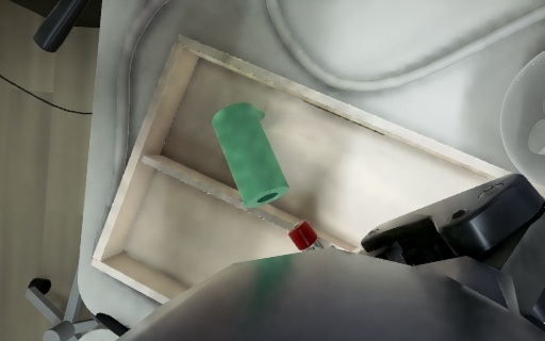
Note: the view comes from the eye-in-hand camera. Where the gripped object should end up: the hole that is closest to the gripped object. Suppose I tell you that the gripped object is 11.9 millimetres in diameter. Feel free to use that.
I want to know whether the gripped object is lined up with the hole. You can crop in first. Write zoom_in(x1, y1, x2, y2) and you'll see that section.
zoom_in(200, 140, 350, 290)
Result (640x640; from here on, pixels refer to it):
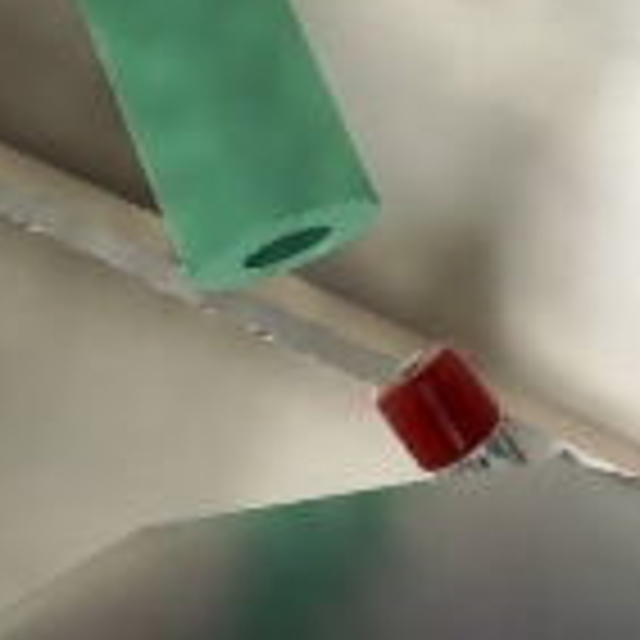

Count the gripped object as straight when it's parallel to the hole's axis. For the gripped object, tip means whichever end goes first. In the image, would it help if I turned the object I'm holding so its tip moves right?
Yes

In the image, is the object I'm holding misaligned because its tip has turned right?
No

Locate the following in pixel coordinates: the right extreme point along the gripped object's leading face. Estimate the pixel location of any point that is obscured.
[444, 334]

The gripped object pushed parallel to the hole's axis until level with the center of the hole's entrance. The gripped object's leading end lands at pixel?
[331, 194]

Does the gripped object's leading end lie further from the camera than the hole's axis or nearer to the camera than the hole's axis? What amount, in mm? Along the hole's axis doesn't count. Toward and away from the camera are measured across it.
Unclear from this view: probably between 26.0 mm nearer and 15.0 mm nearer. I'd look again from closer, or from another side.

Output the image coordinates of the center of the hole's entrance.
[287, 247]

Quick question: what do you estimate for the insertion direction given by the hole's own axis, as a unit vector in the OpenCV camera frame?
[-0.38, -0.88, 0.29]

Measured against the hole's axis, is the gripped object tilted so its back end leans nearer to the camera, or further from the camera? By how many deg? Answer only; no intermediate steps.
16 deg further

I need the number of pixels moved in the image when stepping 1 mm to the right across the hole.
7.5

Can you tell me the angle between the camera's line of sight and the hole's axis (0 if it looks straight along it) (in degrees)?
77

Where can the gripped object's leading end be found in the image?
[405, 364]

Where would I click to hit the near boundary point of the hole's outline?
[281, 237]

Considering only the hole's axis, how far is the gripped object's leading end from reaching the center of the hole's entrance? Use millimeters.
22.6 mm

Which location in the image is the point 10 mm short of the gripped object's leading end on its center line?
[456, 432]
